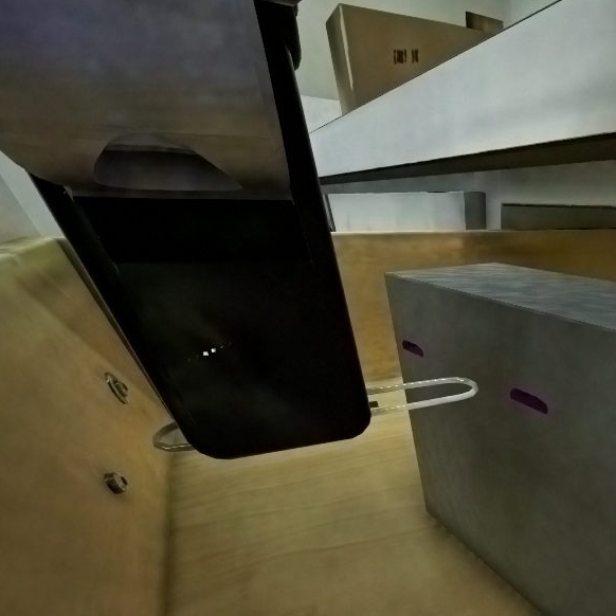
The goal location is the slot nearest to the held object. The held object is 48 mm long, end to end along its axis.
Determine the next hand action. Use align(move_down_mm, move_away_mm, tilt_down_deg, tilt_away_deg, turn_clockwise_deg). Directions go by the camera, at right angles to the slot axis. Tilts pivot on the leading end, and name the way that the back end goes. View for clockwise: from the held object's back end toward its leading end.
align(5.9, 4.3, 8, -15, 0)
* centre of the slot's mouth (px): (528, 399)
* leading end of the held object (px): (477, 384)
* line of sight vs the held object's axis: 71 deg
